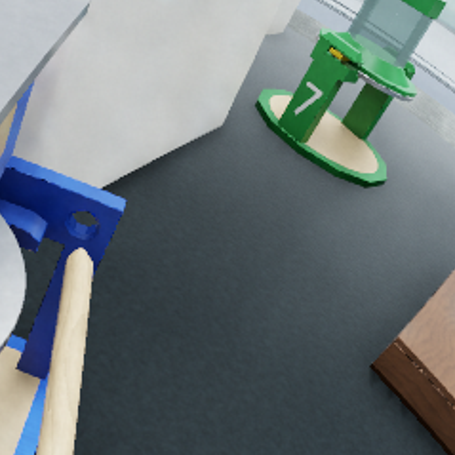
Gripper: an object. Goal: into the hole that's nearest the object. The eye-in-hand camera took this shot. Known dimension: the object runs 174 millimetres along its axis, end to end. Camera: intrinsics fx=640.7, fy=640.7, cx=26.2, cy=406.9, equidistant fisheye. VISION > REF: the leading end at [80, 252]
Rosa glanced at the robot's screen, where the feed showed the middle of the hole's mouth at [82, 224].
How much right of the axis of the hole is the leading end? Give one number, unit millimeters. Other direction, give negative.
2.6

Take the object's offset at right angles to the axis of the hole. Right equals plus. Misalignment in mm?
2.6 mm

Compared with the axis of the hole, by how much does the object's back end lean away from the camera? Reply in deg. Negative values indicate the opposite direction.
-3

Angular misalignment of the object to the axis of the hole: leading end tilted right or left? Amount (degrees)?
8° left

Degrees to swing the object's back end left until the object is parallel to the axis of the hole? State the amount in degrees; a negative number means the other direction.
8

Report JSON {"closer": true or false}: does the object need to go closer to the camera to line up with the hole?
{"closer": false}

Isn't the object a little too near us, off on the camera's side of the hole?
Yes

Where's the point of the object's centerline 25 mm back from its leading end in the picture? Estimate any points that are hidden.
[74, 304]

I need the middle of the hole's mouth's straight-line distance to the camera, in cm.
22.2 cm

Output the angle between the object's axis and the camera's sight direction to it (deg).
37

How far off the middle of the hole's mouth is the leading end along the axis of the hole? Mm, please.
19.0 mm

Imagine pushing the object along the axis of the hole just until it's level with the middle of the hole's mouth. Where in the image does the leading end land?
[92, 219]
